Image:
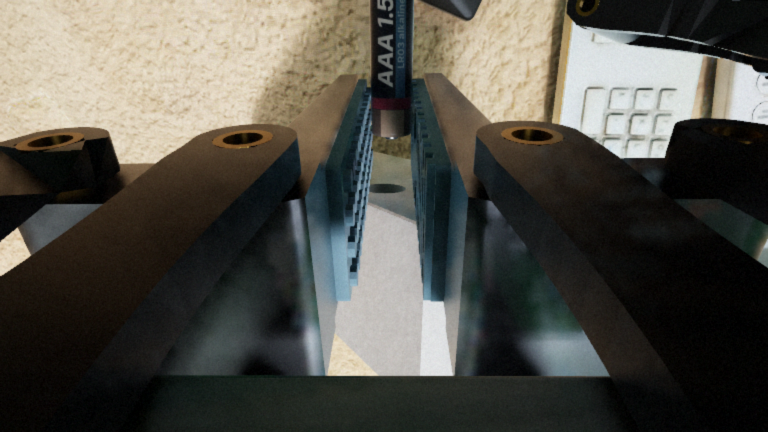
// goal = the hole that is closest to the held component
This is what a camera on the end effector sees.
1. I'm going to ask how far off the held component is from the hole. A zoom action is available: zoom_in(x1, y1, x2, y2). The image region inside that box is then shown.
zoom_in(310, 0, 580, 270)
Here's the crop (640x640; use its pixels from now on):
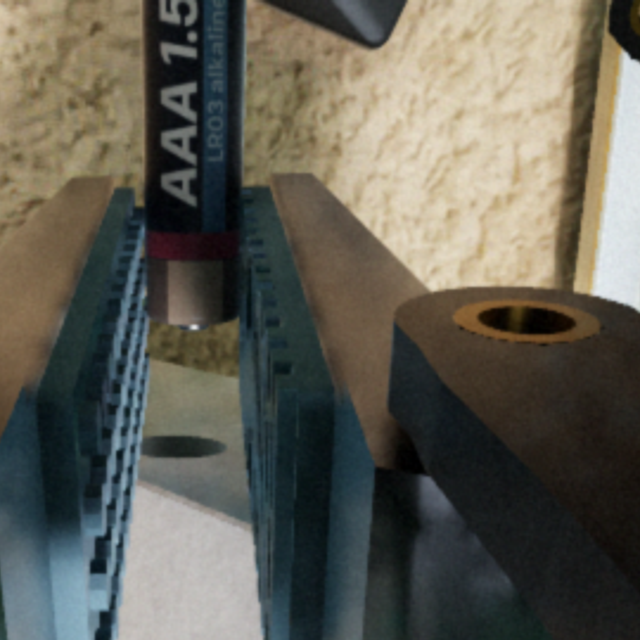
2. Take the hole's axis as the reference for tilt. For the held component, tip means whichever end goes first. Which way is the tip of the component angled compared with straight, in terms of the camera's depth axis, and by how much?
Away from the camera, 5°
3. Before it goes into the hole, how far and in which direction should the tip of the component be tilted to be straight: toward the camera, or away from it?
5° toward the camera
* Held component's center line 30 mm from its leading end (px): (193, 23)
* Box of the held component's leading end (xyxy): [146, 319, 239, 337]
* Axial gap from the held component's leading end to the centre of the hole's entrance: 14.8 mm
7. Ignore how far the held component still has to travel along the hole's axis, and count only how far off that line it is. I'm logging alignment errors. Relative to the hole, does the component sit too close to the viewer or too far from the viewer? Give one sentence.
It sits too close to the viewer.
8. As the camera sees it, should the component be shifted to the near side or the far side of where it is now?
the far side
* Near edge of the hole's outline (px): (174, 458)
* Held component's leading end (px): (193, 328)
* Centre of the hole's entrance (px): (175, 446)
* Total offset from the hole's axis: 7.6 mm
